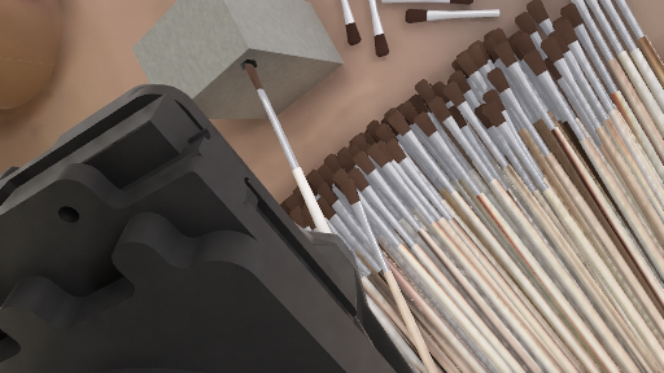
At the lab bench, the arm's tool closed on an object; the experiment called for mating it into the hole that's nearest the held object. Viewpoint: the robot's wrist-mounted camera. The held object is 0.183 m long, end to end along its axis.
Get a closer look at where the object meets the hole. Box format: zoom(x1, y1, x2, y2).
zoom(180, 20, 340, 180)
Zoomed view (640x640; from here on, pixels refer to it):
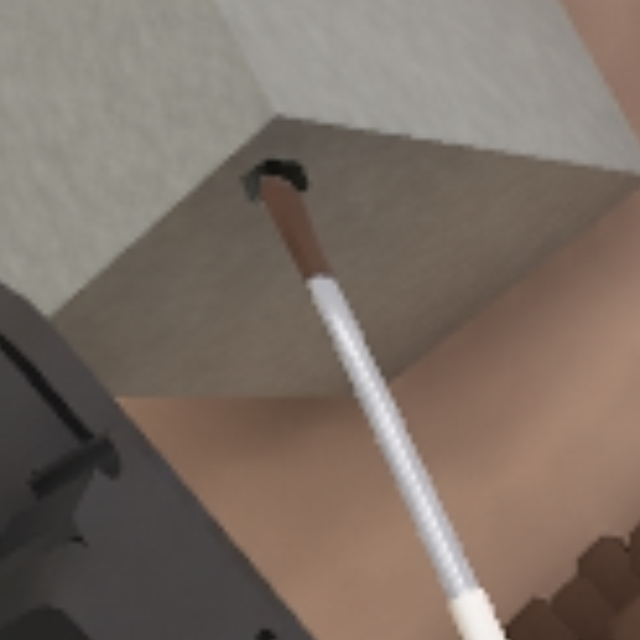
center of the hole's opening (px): (275, 183)
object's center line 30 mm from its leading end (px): (413, 484)
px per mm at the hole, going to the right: 10.7
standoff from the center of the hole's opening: 4.2 mm
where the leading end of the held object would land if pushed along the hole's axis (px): (254, 142)
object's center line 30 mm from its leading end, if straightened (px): (429, 470)
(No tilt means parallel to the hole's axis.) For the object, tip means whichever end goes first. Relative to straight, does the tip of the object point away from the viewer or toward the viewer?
toward
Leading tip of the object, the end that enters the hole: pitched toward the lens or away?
Toward the lens
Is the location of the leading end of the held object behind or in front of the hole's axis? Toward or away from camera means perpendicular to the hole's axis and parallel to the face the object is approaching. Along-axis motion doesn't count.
in front
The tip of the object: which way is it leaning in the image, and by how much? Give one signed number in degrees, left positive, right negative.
-3°
